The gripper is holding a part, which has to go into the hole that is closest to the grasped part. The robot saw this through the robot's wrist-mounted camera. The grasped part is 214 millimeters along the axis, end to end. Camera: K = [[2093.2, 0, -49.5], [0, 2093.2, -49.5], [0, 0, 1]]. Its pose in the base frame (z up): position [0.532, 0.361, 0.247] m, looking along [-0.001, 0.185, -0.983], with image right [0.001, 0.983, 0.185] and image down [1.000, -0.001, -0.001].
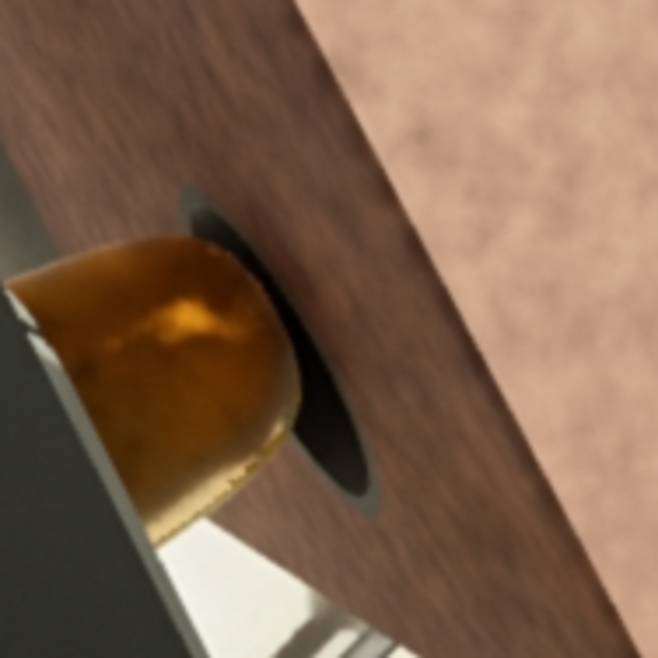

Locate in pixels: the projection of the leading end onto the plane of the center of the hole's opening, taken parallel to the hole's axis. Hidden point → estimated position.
(277, 308)
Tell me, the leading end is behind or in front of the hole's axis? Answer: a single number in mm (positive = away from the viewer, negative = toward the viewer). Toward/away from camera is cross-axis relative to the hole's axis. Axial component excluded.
-7.7
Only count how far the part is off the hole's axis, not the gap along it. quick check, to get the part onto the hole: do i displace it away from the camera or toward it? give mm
away from the camera, 7.7 mm
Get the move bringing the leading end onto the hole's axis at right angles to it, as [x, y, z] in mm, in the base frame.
[4.3, 2.2, -6.5]
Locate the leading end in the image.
(268, 313)
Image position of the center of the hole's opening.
(275, 349)
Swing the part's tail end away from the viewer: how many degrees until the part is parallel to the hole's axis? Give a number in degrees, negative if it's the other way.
-1
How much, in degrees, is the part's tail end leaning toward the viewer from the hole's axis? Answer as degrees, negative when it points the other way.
-1
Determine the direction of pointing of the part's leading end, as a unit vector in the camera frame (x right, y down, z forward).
[0.88, -0.44, 0.14]
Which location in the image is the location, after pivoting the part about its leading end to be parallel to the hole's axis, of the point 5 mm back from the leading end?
(211, 345)
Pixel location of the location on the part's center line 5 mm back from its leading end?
(211, 345)
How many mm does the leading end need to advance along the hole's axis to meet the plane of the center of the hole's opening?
0.8 mm
